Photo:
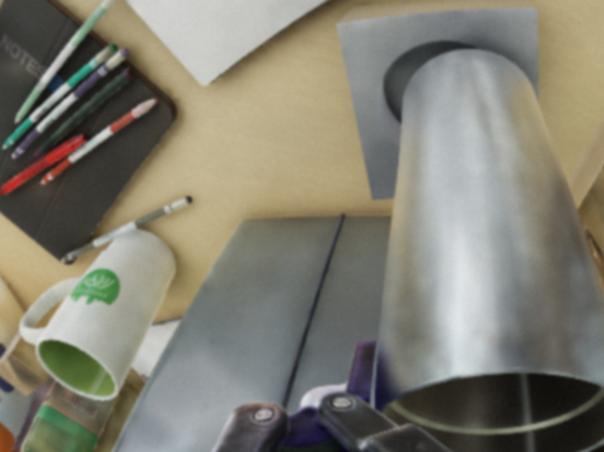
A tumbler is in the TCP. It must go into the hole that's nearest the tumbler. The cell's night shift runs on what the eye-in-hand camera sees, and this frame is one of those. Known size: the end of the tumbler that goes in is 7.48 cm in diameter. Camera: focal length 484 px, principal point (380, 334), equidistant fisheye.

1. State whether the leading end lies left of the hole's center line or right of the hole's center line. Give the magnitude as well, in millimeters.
right, 13.2 mm
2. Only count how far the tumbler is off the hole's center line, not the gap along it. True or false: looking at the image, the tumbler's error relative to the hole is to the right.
True
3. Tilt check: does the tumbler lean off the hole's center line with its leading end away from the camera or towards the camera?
towards
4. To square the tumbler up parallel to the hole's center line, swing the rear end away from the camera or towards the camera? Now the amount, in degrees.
towards, 9.0°
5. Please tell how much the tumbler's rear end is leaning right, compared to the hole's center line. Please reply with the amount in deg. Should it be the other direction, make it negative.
+0.9
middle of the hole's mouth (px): (446, 106)
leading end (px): (469, 106)
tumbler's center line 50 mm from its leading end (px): (476, 157)
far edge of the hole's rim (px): (451, 165)
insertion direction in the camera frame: [0.11, -0.74, 0.66]
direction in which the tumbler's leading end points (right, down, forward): [0.07, -0.84, 0.55]
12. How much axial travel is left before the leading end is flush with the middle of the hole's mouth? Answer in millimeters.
Hard to tell from this far: roughly 0 to 15 mm. A closer look would help.
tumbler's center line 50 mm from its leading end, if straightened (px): (474, 143)
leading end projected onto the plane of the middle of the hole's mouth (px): (468, 102)
